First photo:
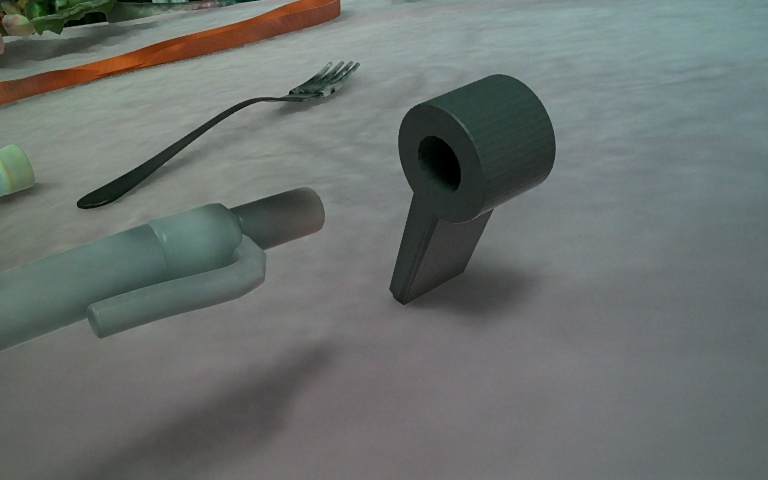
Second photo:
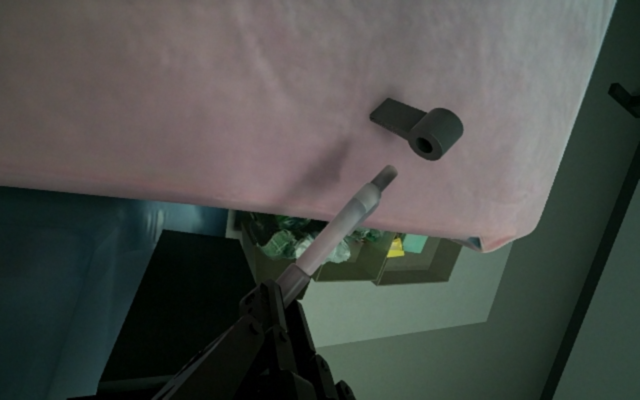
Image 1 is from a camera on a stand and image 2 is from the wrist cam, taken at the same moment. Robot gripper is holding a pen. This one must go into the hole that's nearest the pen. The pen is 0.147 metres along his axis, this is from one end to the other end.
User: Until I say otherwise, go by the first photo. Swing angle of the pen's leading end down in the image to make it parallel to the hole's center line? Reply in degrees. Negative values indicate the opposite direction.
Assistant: -4

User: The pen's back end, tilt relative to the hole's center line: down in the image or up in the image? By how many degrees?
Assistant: Up, 4°

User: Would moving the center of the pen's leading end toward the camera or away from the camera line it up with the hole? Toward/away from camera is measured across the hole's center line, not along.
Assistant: Toward

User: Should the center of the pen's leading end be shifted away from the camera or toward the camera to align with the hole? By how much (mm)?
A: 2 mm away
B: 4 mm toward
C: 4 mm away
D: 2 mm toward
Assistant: B

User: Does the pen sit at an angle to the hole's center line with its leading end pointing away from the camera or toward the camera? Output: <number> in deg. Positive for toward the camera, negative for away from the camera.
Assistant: -2

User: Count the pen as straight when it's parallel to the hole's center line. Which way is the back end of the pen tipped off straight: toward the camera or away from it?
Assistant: The back end is tipped toward the camera.
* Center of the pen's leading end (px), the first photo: [314, 207]
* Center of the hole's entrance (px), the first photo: [438, 165]
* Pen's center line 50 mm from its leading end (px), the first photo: [98, 283]
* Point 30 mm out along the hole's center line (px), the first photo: [338, 211]
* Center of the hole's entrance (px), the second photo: [423, 145]
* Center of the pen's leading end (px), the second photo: [392, 169]
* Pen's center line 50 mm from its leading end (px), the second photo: [347, 220]
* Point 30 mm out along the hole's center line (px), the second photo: [397, 172]
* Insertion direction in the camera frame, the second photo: [0.71, -0.68, 0.17]
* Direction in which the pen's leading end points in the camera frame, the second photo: [0.67, -0.70, 0.24]
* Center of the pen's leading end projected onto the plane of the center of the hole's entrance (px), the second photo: [421, 139]
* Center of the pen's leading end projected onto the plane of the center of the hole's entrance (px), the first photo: [424, 158]
